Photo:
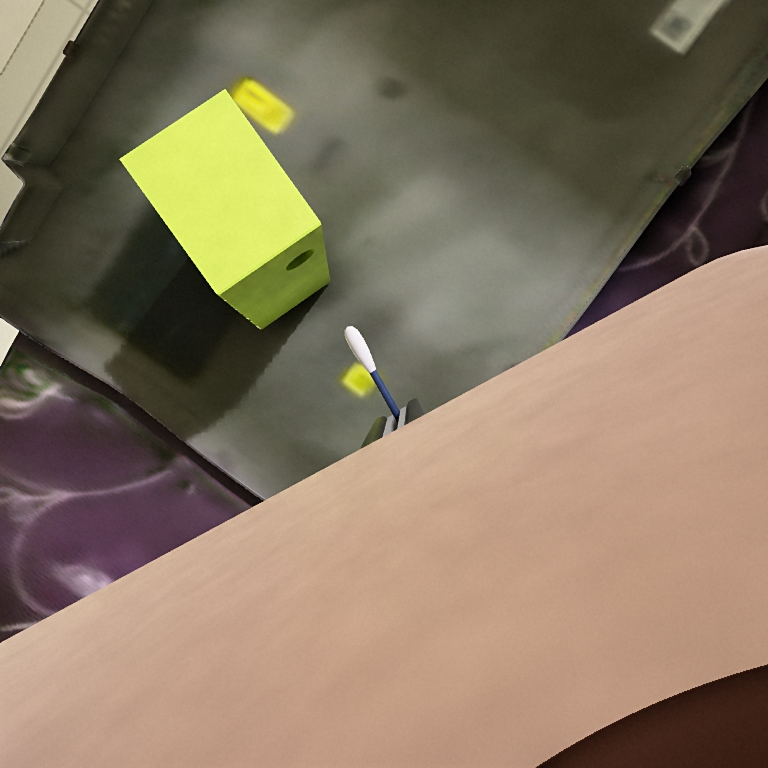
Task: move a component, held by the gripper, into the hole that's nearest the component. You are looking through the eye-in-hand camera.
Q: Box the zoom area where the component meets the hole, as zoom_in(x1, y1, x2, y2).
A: zoom_in(230, 210, 460, 440)
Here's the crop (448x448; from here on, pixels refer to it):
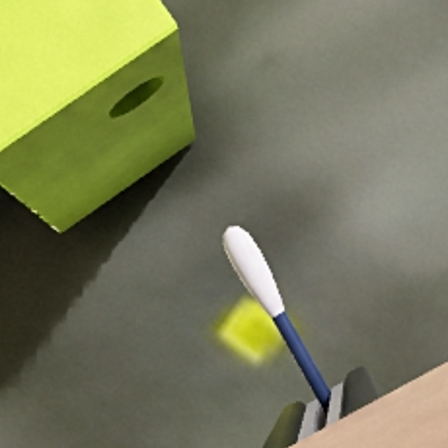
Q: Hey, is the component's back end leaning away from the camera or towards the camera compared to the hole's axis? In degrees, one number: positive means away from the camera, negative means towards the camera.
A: 6
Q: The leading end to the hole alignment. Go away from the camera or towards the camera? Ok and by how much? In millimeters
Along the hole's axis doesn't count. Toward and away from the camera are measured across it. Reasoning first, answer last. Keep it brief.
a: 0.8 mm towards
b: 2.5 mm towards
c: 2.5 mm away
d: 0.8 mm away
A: Leading end at [228, 227], hole at [136, 97]
Gap along the axis ≈ 23.3 mm
Pushed straight in, it lands at [138, 101]
Its miss has a component of 4.0 px away from the camera
Scale that way ≈ 1.62 px/mm
Offset = 4.0 / 1.62 = 2.5 mm
=> b
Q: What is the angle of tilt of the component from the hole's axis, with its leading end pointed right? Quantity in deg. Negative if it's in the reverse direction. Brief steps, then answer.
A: Leading end at [228, 227]
30 mm back along its center line: [325, 399]
If it were straight, that would be at [345, 389]
The difference has a component of 21.2 px left
At about 6.6 px/mm, that's 21.2 / 6.6 = 3.2 mm
Its back end leans asin(3.2 / 30) = 6° that way, so its leading end points right
=> 6
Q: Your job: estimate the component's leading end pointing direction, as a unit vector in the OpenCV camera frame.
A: [-0.49, -0.87, -0.11]
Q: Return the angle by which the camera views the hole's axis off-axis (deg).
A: 76
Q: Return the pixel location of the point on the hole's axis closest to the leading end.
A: [228, 225]
